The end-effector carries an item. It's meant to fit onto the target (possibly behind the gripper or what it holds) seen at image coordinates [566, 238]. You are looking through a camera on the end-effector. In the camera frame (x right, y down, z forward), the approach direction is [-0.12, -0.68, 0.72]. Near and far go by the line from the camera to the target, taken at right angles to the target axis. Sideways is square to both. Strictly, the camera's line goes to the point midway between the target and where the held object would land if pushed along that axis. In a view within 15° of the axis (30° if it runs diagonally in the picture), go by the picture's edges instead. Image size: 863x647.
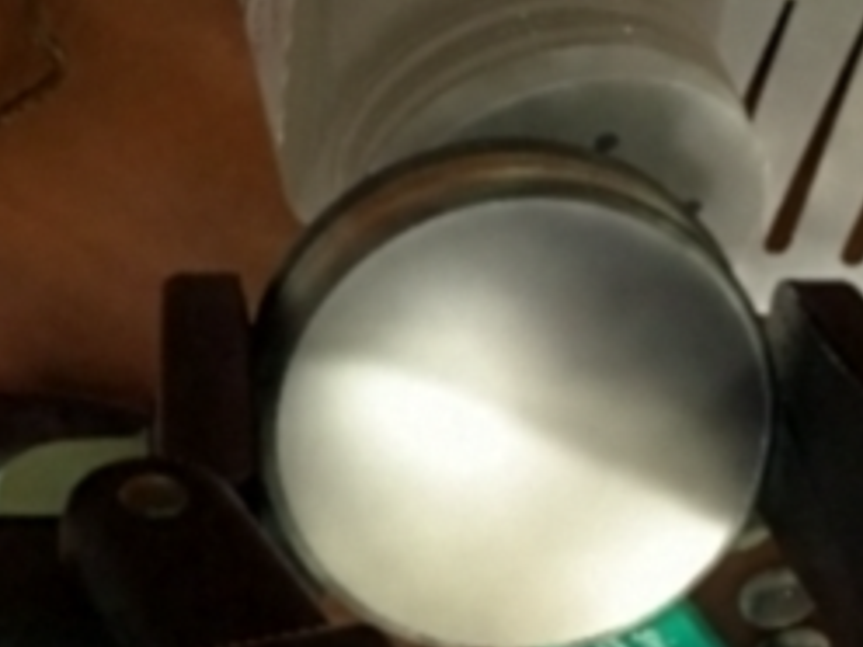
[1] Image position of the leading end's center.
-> (496, 379)
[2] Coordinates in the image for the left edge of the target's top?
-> (369, 306)
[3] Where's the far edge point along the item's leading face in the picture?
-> (583, 589)
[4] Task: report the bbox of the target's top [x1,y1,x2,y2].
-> [361, 80, 770, 375]
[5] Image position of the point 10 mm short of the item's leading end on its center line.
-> (517, 426)
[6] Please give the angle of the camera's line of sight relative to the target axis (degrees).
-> 49 degrees
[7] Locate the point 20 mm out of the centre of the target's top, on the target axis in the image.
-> (632, 403)
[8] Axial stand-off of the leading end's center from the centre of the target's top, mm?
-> 15.2 mm
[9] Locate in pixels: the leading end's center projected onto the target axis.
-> (615, 361)
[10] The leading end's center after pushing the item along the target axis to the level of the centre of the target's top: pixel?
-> (454, 255)
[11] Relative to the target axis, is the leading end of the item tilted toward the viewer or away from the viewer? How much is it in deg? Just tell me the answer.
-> away, 28 degrees
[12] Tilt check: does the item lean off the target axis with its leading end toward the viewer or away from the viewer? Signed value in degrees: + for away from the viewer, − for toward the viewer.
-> +28
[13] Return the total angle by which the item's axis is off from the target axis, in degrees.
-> 28 degrees
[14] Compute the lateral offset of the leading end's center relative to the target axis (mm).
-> 10.7 mm
